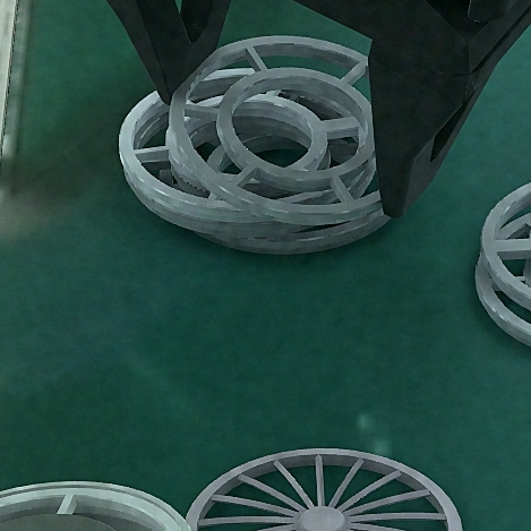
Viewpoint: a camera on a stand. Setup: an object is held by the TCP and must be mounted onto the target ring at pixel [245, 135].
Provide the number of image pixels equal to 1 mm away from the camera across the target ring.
2.6
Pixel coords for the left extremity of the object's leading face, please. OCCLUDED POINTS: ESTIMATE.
[172, 127]
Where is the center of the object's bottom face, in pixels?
[296, 138]
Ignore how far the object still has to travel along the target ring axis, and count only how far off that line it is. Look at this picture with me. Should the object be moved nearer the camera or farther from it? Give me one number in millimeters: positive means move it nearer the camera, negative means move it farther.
-13 mm
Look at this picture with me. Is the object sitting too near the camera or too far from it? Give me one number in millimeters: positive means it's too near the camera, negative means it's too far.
+13 mm
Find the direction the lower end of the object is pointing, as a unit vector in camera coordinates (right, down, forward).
[-0.11, 0.71, 0.69]
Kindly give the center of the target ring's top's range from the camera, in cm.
90.0 cm
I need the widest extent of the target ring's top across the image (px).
256 px
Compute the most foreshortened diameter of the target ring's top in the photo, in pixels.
139 px
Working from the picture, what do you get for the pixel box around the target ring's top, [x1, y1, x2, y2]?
[118, 67, 374, 206]
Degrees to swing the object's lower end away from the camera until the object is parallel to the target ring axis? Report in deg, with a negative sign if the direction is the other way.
-10
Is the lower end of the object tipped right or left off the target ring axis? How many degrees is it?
left, 8°
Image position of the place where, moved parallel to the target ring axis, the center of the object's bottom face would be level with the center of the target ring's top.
[296, 169]
